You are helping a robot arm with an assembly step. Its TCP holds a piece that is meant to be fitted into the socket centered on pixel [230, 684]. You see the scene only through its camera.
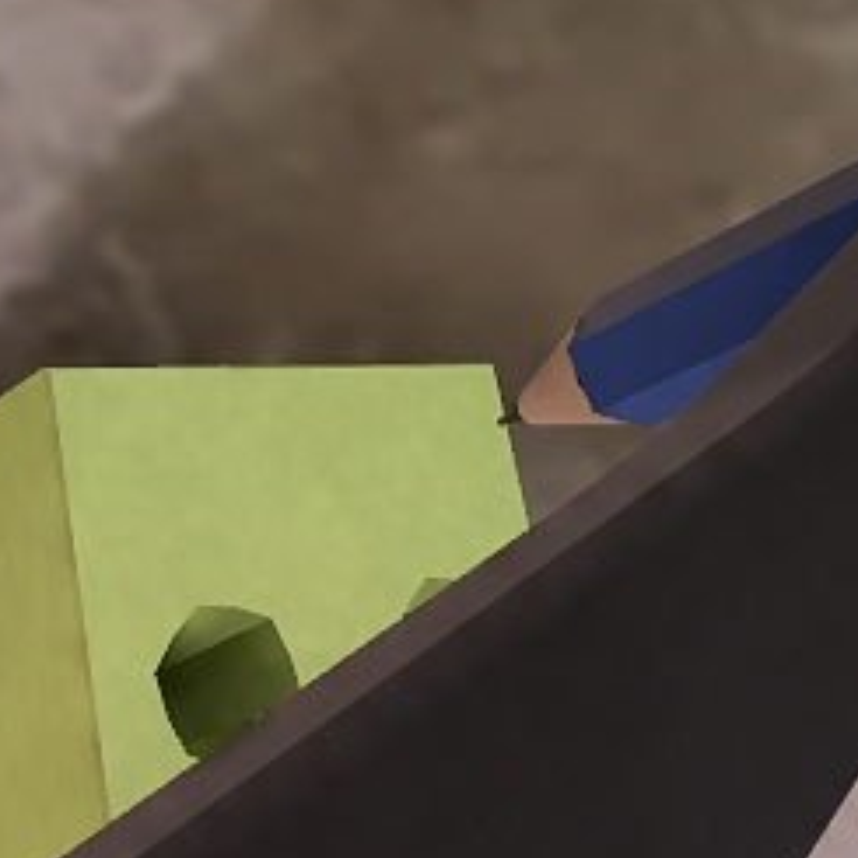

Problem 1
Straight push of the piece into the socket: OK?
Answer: Not yet. Swing the piece's tail end 5° away from the viewer, pivoting on its leading end. Move the piece 7.1 mm toward the bottom of the picture. Then guide it straight in.
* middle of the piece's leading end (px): (500, 423)
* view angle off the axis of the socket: 35°
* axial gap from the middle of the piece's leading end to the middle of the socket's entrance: 32.6 mm
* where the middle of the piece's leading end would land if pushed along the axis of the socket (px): (184, 586)
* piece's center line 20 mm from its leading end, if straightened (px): (748, 295)
